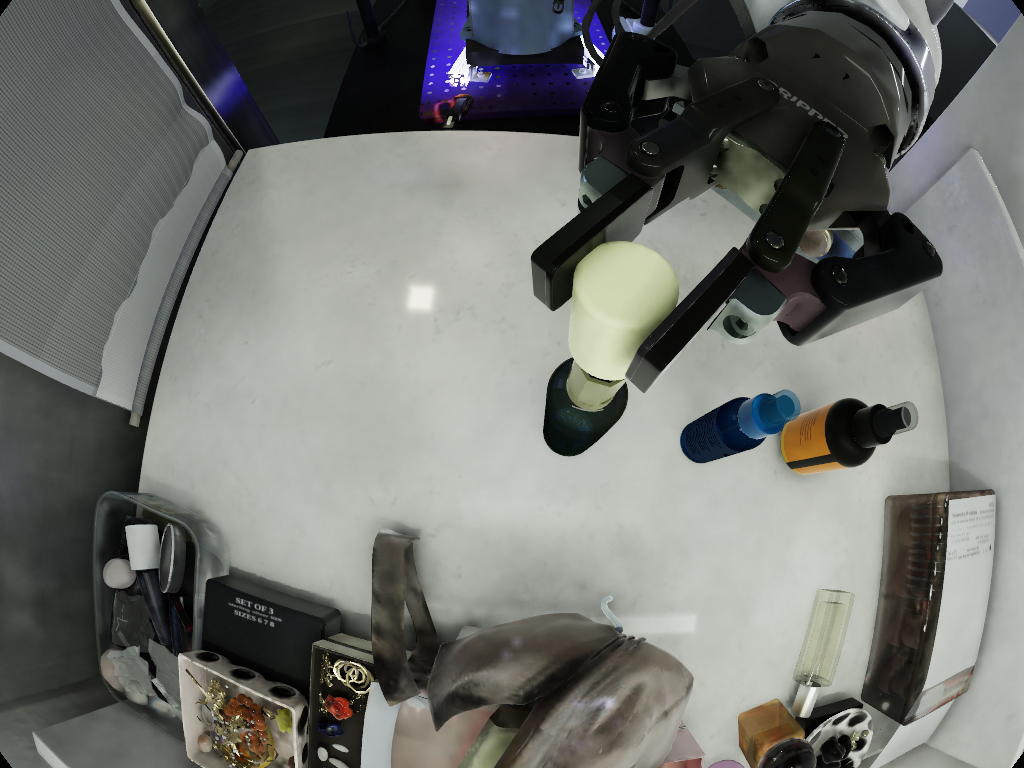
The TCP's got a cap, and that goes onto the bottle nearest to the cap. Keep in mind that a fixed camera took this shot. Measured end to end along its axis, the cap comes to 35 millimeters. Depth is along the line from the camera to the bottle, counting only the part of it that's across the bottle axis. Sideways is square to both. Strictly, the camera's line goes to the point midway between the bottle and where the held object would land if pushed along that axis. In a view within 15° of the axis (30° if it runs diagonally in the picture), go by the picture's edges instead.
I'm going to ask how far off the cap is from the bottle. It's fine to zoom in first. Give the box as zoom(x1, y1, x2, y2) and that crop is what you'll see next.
zoom(520, 260, 690, 430)
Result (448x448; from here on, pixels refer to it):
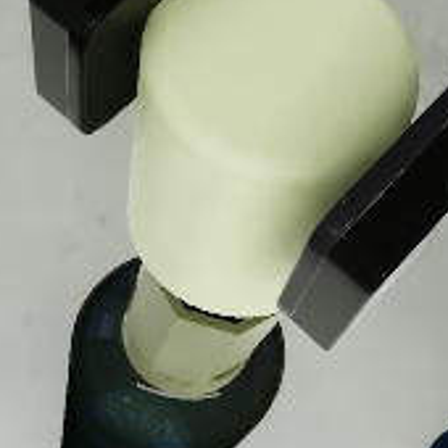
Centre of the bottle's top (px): [225, 256]
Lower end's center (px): [236, 219]
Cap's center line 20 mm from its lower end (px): [268, 135]
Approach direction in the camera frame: [0.02, 0.26, 0.97]
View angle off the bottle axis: 21 degrees
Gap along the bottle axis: 17.8 mm
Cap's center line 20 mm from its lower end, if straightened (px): [274, 149]
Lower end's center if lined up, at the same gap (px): [253, 207]
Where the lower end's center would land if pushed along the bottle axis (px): [210, 267]
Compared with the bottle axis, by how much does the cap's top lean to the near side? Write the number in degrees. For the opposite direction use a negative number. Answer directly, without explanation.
-3
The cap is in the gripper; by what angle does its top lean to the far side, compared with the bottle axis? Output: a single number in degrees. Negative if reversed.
3
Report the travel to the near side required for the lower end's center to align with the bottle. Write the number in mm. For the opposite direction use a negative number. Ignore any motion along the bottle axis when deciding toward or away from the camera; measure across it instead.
-2.4
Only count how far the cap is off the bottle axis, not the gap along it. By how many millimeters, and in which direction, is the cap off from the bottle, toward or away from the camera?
2.4 mm toward the camera
